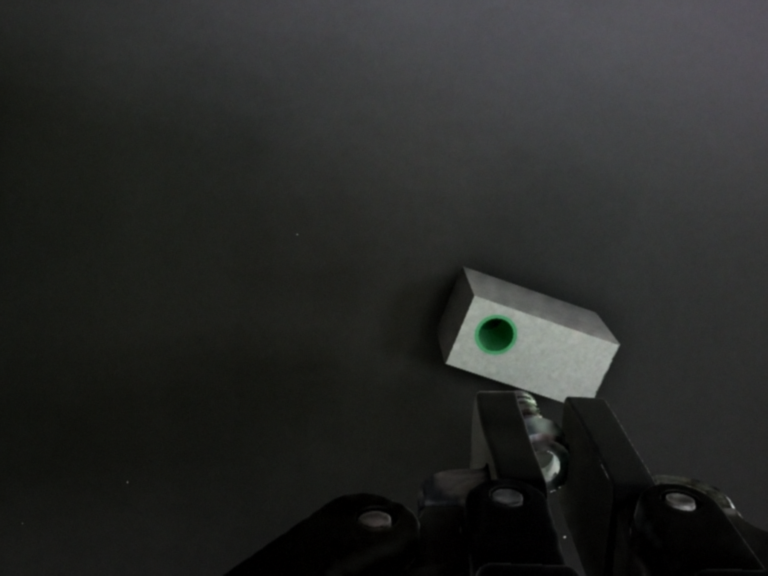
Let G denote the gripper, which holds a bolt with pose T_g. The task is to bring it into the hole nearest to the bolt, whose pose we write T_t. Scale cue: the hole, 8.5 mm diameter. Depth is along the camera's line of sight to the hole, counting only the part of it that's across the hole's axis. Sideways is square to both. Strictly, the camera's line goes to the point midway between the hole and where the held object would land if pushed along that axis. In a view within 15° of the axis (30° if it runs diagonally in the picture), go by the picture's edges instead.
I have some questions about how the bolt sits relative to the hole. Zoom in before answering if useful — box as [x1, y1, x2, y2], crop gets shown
[400, 310, 620, 530]
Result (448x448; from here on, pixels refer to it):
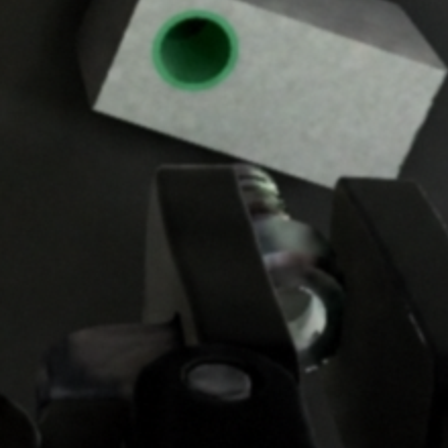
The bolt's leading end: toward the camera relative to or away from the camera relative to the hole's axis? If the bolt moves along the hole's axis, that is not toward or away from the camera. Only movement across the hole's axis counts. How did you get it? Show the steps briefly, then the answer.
Leading end at [239, 198], hole at [195, 50]
Gap along the axis ≈ 31.2 mm
Pushed straight in, it lands at [193, 81]
Its miss has a component of 27.9 px away from the camera
Scale that way ≈ 7.73 px/mm
Offset = 27.9 / 7.73 = 3.6 mm
Final answer: away
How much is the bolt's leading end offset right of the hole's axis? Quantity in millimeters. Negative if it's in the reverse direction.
-1.6
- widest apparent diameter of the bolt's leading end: 77 px
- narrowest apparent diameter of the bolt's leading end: 68 px
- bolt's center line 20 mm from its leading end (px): [278, 296]
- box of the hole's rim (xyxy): [159, 17, 231, 84]
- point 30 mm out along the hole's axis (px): [239, 158]
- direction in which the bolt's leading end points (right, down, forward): [-0.04, -0.32, 0.95]
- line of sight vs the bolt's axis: 28°
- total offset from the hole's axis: 3.9 mm
